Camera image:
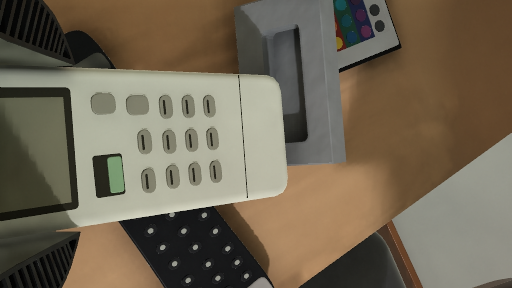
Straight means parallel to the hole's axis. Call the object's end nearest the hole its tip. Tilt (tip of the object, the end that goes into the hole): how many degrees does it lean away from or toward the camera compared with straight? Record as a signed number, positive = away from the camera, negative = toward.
-13°
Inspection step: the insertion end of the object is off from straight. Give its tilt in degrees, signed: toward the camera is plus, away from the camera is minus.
13°
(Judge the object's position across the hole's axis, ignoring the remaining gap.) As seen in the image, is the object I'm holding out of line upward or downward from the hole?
downward
